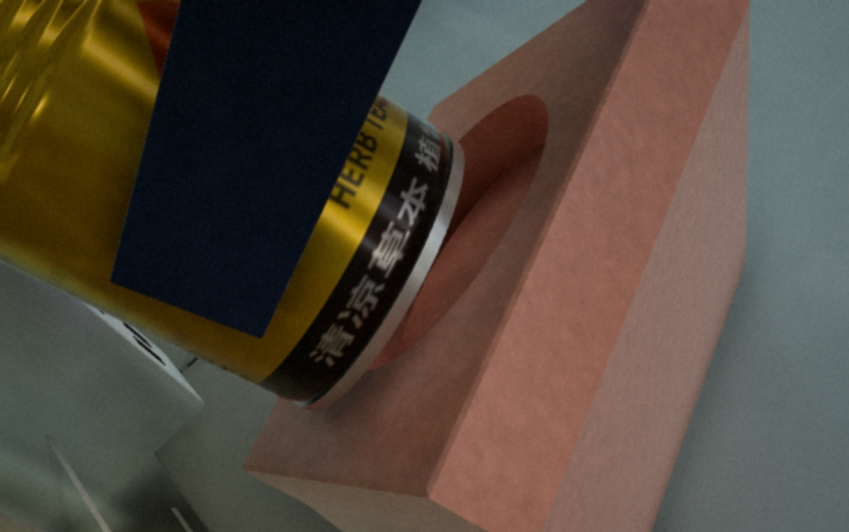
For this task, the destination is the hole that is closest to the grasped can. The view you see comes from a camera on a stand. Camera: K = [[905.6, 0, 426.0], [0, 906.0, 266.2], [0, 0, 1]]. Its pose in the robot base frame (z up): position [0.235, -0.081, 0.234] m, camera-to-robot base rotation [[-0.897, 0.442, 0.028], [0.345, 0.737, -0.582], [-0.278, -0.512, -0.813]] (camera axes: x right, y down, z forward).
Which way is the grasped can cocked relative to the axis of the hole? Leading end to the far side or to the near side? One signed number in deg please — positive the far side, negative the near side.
-1

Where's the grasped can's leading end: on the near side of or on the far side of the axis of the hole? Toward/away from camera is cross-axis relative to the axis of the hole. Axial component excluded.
Far side

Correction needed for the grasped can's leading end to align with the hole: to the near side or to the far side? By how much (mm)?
Near side, 3.2 mm

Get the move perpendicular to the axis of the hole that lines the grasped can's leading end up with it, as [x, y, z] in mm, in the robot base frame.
[-13.6, -3.9, 6.2]

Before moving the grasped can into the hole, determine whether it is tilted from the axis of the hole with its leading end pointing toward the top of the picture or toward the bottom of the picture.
Up

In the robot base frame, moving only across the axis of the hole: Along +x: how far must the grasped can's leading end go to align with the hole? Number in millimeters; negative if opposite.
-13.6

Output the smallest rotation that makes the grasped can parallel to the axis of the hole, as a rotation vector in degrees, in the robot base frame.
[-1, -4, -2]

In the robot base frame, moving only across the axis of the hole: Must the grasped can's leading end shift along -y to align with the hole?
Yes

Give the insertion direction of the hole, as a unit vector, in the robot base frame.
[-0.47, 0.48, -0.74]
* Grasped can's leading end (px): (378, 272)
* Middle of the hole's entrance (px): (440, 228)
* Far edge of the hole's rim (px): (403, 210)
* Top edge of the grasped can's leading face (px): (454, 140)
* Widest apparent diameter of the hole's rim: 327 px
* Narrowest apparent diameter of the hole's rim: 98 px
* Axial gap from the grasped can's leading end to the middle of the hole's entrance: 5.0 mm
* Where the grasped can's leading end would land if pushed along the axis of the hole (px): (397, 284)
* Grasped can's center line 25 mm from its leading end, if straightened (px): (280, 209)
